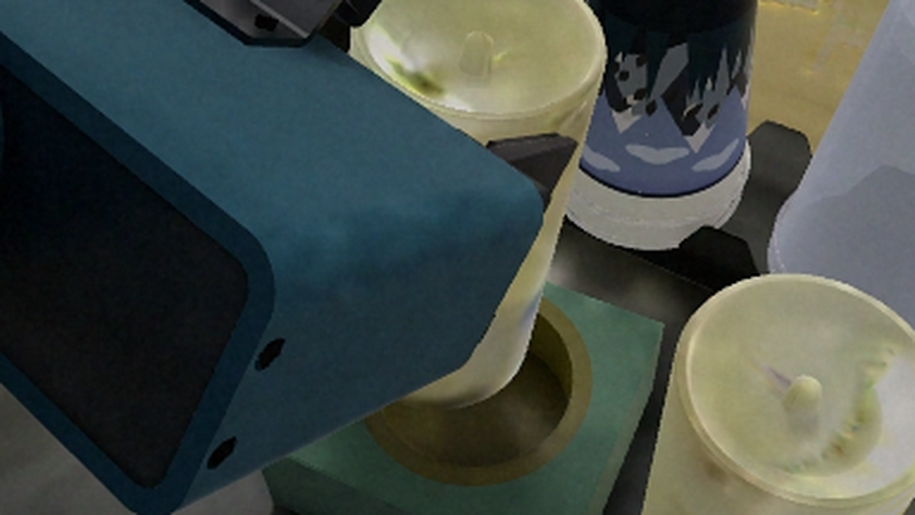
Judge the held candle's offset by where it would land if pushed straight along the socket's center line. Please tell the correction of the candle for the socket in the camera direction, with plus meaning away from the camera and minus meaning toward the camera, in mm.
-17 mm
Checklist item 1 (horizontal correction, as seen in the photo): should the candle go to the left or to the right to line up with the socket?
Right
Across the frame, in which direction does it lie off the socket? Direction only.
left
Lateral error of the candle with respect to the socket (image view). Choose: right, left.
Left
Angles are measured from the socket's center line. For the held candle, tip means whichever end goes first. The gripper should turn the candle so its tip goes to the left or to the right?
So the tip goes to the right.
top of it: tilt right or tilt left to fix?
left
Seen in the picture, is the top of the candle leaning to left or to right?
right
